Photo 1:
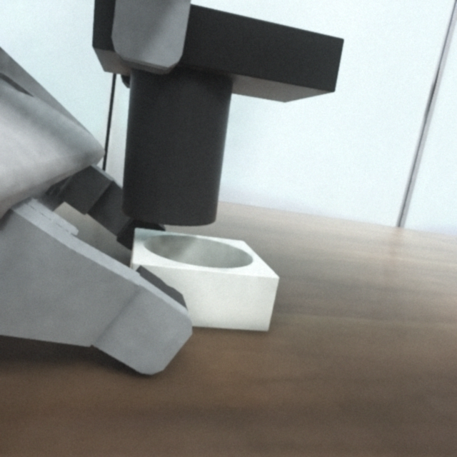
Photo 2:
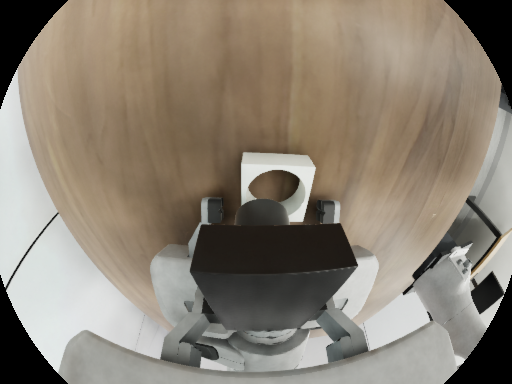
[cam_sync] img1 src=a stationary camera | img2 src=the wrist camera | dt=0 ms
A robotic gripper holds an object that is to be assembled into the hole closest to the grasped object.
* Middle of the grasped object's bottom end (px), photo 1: (169, 215)
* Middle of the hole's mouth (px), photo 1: (199, 249)
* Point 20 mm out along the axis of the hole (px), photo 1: (207, 196)
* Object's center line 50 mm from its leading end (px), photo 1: (182, 78)
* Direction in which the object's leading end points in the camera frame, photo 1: [-0.13, 0.97, 0.20]
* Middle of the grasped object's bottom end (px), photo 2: (261, 218)
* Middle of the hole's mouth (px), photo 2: (276, 196)
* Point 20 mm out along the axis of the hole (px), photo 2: (279, 216)
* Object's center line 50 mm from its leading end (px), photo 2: (265, 287)
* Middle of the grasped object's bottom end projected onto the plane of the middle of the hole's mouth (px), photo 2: (261, 209)
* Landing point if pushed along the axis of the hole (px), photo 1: (165, 239)

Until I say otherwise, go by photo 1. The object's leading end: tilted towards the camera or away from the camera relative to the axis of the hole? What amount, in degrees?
Away, 0.8°

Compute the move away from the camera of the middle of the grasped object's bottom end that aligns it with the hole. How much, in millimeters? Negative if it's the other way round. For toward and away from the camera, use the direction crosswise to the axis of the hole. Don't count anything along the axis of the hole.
-7.7

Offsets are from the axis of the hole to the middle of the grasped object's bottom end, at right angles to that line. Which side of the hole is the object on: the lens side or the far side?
the far side
